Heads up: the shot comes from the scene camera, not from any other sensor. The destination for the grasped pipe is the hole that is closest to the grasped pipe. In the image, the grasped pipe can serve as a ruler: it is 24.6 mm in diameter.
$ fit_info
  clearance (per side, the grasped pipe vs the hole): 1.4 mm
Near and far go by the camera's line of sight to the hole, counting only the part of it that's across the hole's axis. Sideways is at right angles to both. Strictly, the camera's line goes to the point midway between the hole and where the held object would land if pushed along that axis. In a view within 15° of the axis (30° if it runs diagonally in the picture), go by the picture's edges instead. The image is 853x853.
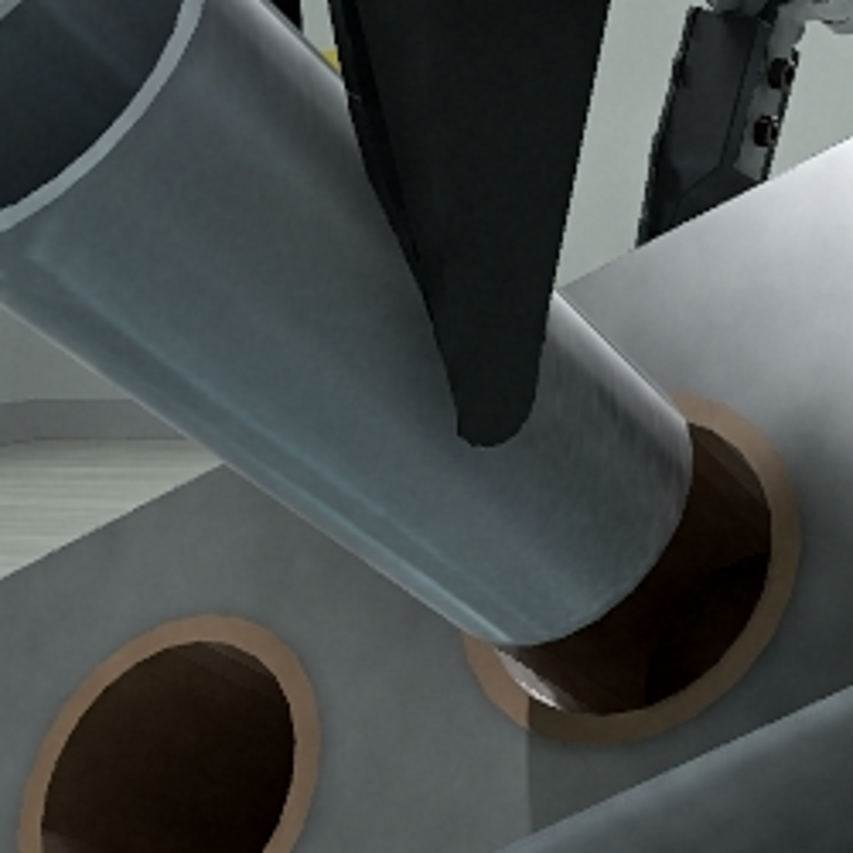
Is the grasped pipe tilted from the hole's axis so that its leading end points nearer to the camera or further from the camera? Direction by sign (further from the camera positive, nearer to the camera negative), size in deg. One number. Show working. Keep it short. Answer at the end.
If it were straight, the grasped pipe would be seen about 38° from end-on
It's seen about 48° from end-on
Its rear end leans 48 - 38 = 10° further from the camera, so its leading end points nearer to the camera
Final answer: -10
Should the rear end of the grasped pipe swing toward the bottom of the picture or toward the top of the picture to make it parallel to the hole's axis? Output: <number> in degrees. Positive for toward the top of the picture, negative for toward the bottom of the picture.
-1
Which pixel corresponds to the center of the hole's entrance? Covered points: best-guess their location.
x=624, y=561
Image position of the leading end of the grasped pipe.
x=560, y=506
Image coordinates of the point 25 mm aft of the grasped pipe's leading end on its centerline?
x=357, y=337
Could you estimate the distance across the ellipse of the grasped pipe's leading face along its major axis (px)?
310
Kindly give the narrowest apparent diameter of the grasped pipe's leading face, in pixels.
207
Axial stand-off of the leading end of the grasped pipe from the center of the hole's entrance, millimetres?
12.3 mm
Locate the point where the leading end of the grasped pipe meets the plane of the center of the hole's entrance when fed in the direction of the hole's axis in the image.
x=628, y=562
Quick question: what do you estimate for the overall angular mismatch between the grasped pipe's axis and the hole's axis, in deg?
10
